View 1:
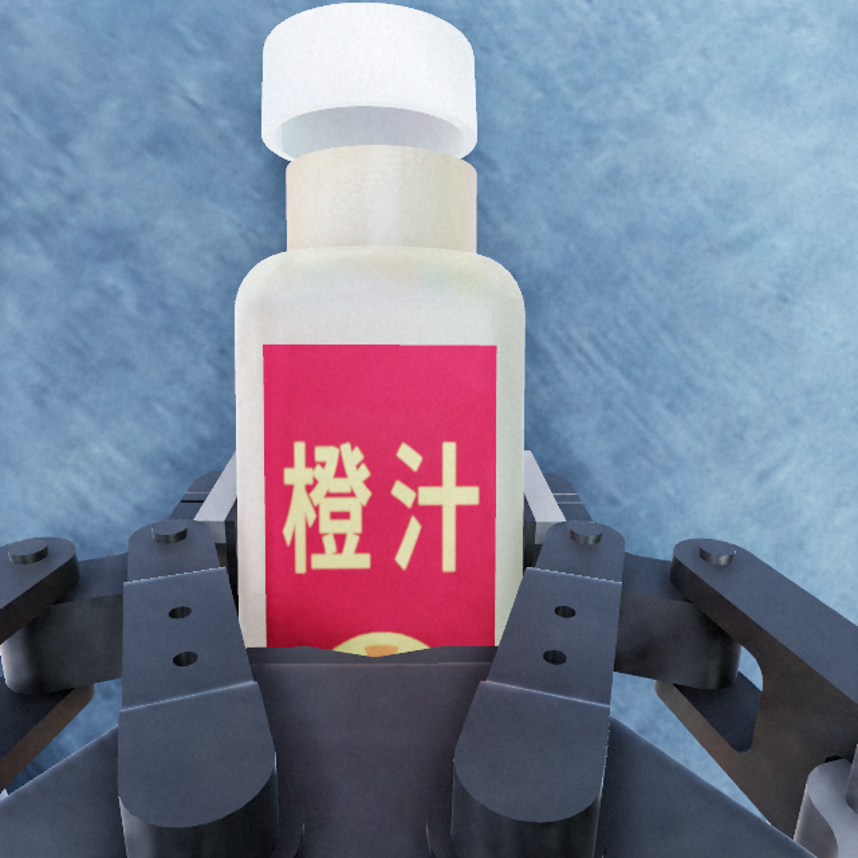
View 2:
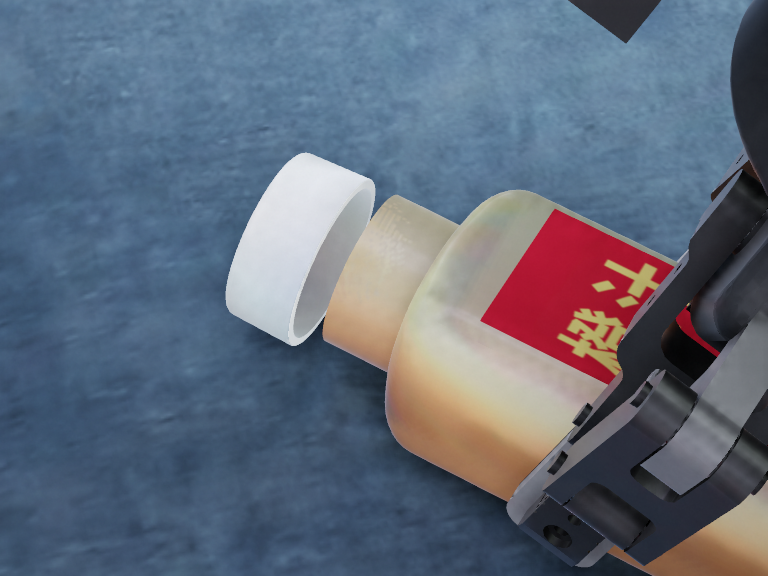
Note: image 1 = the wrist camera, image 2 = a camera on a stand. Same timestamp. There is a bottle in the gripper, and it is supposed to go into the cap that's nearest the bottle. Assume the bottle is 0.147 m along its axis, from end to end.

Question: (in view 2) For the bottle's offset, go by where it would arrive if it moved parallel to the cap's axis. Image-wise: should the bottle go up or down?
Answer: Down
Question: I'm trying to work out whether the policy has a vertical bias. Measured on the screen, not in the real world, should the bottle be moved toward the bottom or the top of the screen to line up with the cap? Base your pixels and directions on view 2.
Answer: Bottom
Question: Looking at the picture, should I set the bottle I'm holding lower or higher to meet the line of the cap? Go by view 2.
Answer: lower
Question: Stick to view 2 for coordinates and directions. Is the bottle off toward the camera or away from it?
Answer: away
